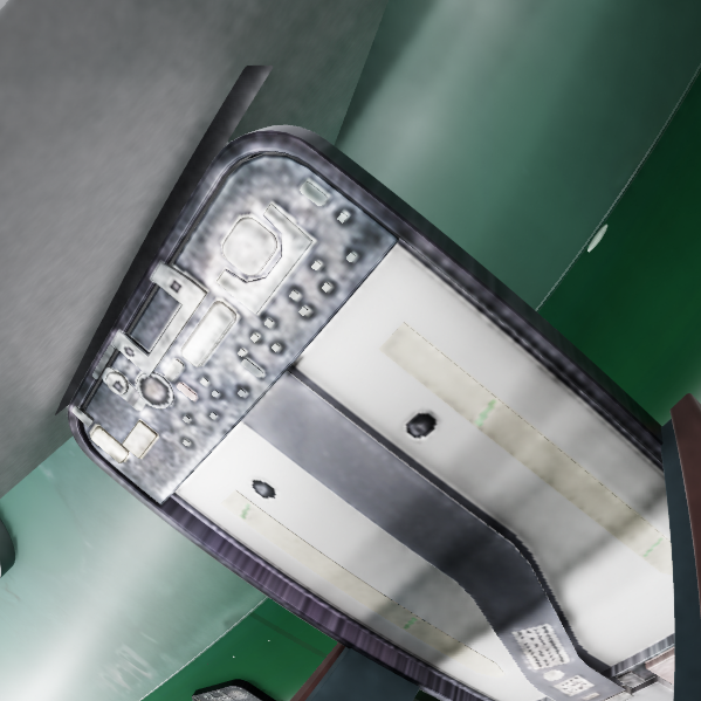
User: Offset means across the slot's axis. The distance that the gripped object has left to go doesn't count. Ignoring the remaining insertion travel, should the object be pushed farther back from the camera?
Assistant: Yes.
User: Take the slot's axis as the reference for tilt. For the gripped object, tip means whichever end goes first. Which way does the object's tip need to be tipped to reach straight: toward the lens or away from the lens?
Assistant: Away from the lens, by 2°.
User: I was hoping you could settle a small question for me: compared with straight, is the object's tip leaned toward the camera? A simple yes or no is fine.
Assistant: Yes
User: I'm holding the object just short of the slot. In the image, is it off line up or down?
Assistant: down
